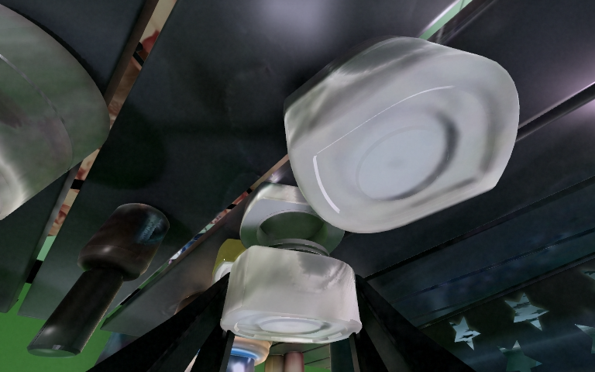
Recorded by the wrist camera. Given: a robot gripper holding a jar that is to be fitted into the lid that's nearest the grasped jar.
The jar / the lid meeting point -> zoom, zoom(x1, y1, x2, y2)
zoom(190, 160, 380, 350)
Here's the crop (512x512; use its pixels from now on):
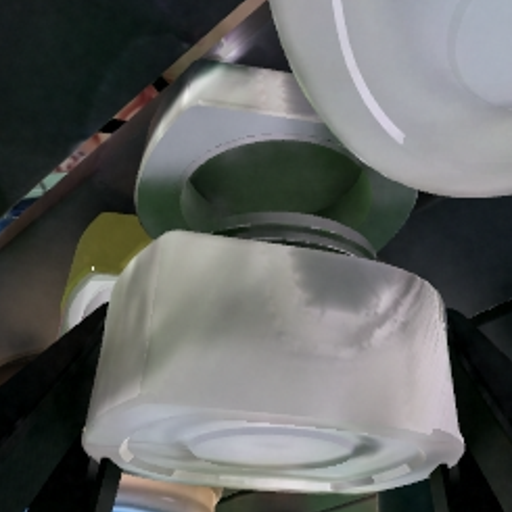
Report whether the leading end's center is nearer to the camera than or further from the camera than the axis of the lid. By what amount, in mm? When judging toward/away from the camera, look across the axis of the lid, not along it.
0.1 mm further
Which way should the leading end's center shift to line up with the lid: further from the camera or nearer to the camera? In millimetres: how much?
0.1 mm nearer
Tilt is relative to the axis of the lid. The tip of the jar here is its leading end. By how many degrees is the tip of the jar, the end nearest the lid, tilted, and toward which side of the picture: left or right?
4° to the right
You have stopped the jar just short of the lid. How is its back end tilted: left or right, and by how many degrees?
Left, 4°
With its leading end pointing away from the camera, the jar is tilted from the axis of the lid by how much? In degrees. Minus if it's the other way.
-5
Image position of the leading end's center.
(277, 263)
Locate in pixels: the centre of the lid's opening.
(277, 206)
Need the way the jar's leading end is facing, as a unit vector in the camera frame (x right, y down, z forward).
[0.02, -0.70, 0.71]
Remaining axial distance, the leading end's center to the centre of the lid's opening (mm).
12.6 mm
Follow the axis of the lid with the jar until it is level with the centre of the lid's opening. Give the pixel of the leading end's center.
(275, 206)
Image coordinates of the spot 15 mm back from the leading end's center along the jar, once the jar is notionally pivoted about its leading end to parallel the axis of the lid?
(281, 348)
